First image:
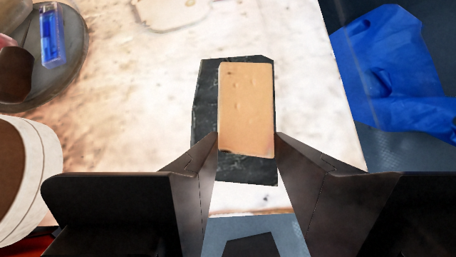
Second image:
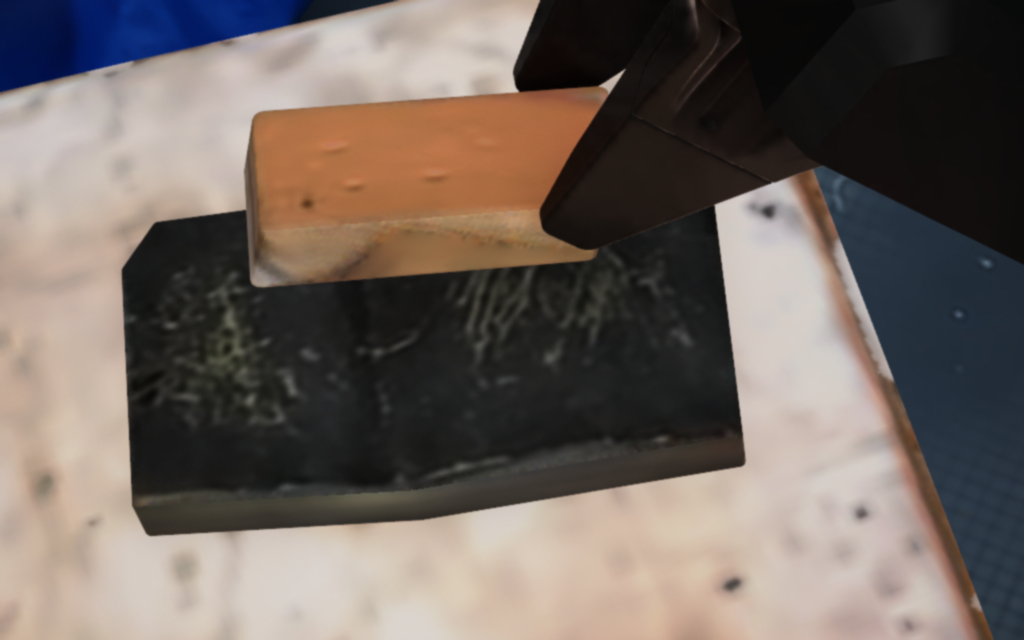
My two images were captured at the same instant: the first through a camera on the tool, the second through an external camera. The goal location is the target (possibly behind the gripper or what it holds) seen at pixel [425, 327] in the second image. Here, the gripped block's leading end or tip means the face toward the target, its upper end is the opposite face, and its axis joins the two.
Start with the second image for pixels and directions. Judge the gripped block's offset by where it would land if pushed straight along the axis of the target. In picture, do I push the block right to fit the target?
No
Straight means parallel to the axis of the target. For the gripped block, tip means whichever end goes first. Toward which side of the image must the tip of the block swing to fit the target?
Right
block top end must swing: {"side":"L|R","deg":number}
{"side":"L","deg":6}
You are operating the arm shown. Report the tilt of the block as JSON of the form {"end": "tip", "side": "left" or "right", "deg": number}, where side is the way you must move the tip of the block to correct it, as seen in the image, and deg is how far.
{"end": "tip", "side": "right", "deg": 6}
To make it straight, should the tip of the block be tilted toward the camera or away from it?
The tip should be tilted 10° away from the camera.
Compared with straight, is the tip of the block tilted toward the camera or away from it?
The tip is tilted 10° toward the camera.
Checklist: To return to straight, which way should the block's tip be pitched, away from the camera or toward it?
The tip should be pitched 10° away from the camera.
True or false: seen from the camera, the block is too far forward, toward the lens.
False
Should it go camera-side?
Yes.
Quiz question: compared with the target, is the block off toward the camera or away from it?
Away from it
